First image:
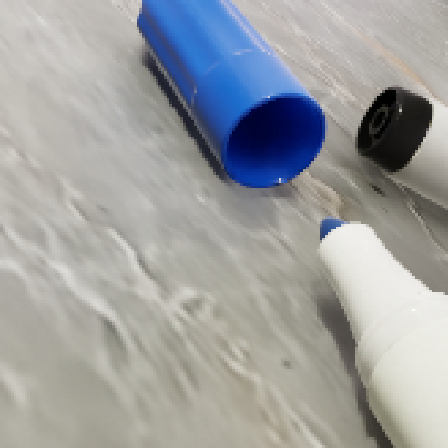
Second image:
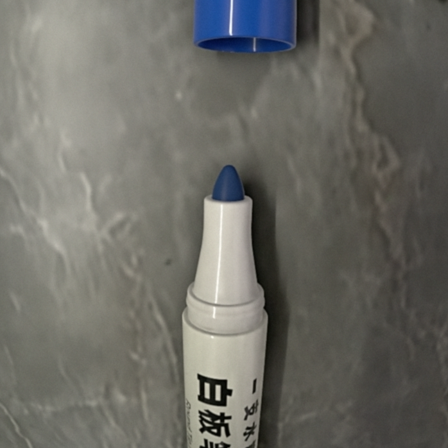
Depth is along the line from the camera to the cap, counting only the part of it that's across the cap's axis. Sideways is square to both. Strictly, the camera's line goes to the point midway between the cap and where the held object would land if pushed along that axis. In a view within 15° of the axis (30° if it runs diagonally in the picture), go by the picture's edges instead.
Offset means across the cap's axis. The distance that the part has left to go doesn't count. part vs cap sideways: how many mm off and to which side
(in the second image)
1.8 mm, left

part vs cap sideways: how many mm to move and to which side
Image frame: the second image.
1.8 mm, right

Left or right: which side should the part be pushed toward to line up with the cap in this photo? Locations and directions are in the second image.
right
